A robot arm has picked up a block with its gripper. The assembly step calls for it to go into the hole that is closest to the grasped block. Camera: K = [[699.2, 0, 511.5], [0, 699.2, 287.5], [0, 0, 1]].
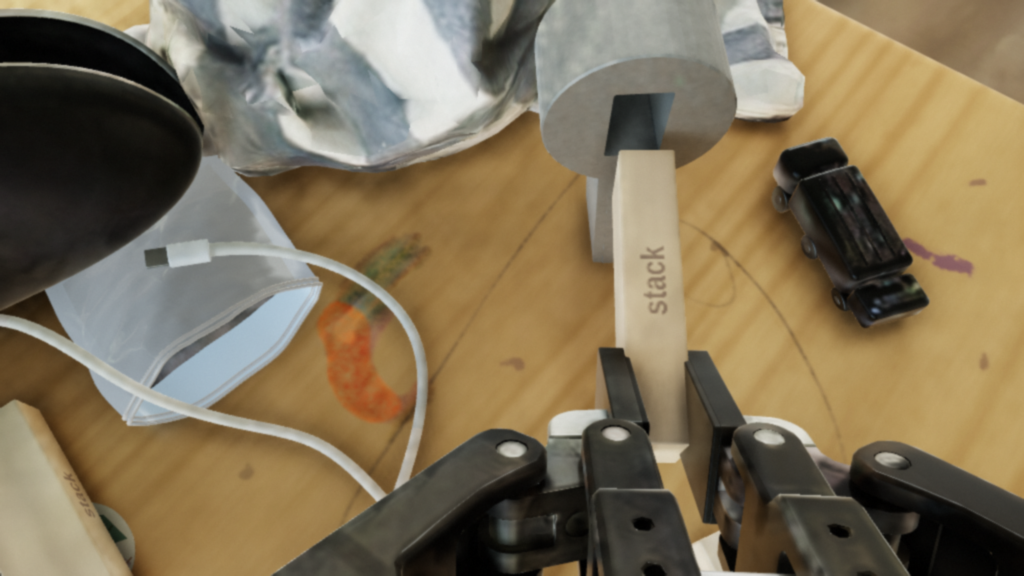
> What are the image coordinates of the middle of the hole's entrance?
(637, 126)
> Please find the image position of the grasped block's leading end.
(641, 174)
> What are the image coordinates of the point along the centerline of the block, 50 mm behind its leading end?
(649, 348)
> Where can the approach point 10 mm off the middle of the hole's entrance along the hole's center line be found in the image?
(642, 157)
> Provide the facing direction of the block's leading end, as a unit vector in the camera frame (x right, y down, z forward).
[0.03, -0.92, 0.39]
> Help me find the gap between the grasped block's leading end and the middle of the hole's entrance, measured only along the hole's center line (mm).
7 mm
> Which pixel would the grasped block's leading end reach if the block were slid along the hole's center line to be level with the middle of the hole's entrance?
(638, 153)
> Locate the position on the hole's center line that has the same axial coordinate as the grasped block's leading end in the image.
(640, 147)
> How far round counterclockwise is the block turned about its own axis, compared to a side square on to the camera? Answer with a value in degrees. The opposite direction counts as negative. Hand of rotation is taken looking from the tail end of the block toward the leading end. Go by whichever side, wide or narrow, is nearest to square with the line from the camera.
-7.9
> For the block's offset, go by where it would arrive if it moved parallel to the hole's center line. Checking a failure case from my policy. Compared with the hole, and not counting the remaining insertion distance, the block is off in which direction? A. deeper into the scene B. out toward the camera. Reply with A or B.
A
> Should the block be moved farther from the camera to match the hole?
No
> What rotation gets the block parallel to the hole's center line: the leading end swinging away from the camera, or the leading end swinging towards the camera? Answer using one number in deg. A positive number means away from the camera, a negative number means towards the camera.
1.1
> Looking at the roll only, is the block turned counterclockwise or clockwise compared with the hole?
Counterclockwise
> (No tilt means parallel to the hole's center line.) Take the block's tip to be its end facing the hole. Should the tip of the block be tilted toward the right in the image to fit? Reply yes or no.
no
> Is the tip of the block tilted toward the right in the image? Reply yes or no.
yes
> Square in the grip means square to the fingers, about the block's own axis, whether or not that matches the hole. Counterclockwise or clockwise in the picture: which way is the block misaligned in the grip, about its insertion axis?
counterclockwise
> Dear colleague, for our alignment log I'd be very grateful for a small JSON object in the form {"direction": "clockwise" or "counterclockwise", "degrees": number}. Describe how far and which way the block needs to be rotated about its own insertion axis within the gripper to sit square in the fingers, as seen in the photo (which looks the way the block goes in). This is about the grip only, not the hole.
{"direction": "clockwise", "degrees": 2.0}
